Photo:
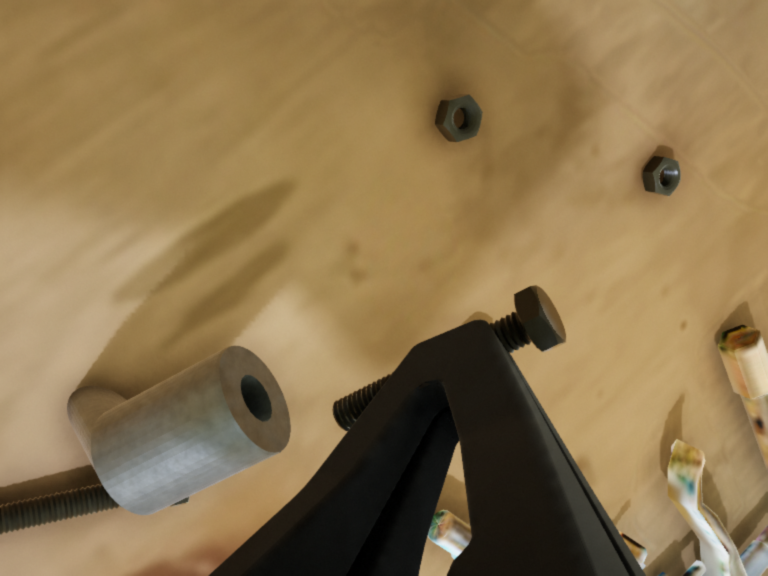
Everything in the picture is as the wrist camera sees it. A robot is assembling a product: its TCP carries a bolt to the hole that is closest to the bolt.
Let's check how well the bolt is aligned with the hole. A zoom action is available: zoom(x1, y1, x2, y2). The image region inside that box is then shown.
zoom(190, 326, 440, 576)
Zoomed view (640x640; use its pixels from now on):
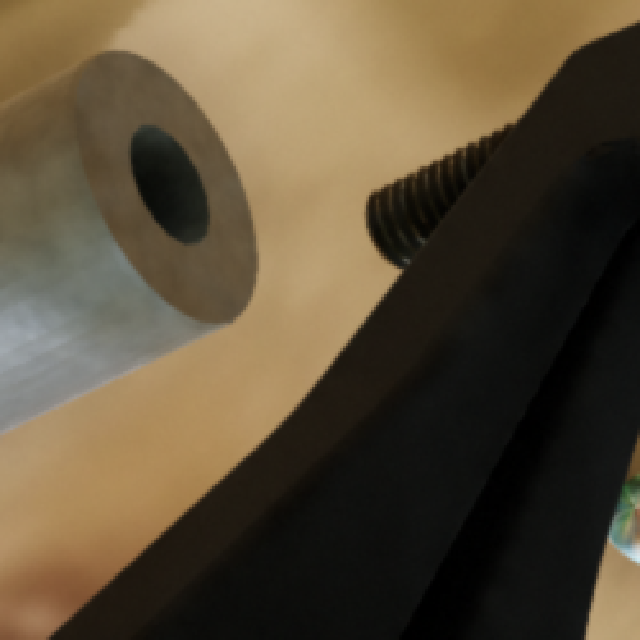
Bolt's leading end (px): x=387, y=232
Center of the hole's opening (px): x=170, y=184
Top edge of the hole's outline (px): x=142, y=125
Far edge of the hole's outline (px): x=198, y=172
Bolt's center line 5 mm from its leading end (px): x=447, y=203
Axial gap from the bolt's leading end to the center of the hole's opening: 13.1 mm
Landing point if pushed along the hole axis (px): x=230, y=308
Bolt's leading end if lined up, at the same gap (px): x=324, y=106
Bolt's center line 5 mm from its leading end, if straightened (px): x=449, y=202

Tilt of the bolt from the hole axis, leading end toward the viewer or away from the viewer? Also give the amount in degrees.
4° away

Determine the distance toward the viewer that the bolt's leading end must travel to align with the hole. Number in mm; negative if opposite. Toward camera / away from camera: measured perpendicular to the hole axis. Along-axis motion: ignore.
0.2
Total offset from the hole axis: 9.5 mm
